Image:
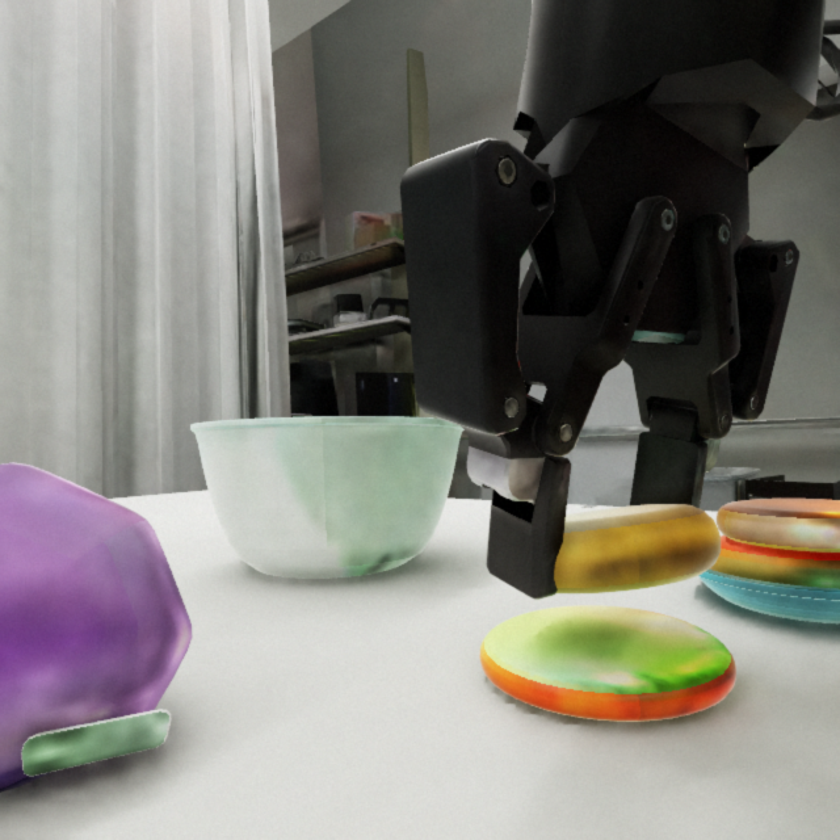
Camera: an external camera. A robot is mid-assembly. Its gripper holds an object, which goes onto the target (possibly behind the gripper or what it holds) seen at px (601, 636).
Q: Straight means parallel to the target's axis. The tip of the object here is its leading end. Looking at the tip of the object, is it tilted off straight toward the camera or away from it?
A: Toward
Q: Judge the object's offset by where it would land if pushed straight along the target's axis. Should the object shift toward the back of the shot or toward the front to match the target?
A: Toward the back
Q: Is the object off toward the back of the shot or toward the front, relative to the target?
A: Toward the front
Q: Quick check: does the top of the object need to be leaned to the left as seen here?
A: No.
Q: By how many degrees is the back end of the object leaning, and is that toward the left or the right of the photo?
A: 7°, toward the left.
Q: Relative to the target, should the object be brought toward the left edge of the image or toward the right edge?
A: It should be brought toward the left edge.
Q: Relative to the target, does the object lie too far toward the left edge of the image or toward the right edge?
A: It lies too far toward the right edge.
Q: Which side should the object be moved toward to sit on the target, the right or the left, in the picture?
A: left
